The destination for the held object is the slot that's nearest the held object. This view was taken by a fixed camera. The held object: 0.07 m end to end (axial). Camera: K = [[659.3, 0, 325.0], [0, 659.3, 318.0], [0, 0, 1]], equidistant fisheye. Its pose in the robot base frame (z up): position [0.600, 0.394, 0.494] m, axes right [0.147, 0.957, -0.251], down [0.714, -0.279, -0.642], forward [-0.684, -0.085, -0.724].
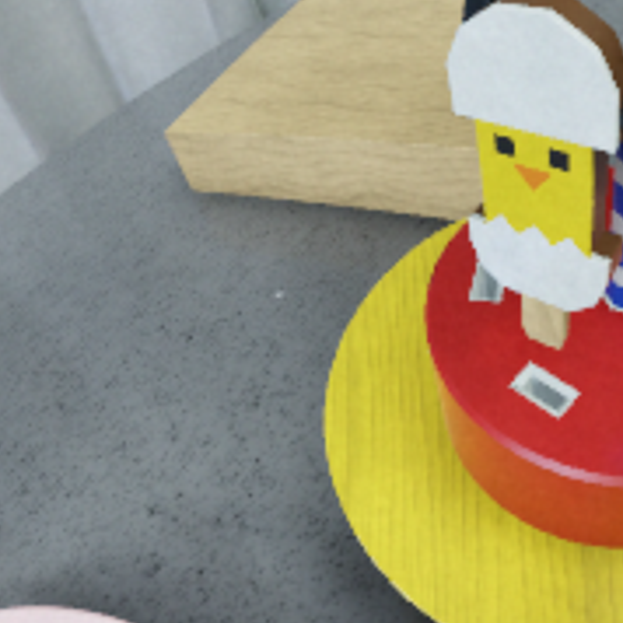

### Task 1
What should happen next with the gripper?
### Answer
Turn the held object 9° clockwise, as seen from its rear end. Then push it straight in.

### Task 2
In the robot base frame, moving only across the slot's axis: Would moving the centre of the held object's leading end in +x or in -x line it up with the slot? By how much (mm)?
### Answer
-x, 0.3 mm

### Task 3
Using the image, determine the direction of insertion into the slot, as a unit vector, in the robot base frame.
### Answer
[0.00, 0.00, -1.00]

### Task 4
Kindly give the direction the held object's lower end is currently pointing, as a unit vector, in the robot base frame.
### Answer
[0.02, -0.02, -1.00]

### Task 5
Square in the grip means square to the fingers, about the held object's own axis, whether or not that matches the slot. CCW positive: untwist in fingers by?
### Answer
-11°

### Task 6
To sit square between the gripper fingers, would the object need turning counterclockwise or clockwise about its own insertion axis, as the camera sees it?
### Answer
Clockwise
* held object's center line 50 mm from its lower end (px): (541, 124)
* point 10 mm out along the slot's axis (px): (545, 362)
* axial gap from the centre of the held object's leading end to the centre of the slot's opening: 17.6 mm
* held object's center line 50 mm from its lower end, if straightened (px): (538, 129)
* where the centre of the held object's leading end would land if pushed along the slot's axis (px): (544, 390)
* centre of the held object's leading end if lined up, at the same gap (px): (545, 340)
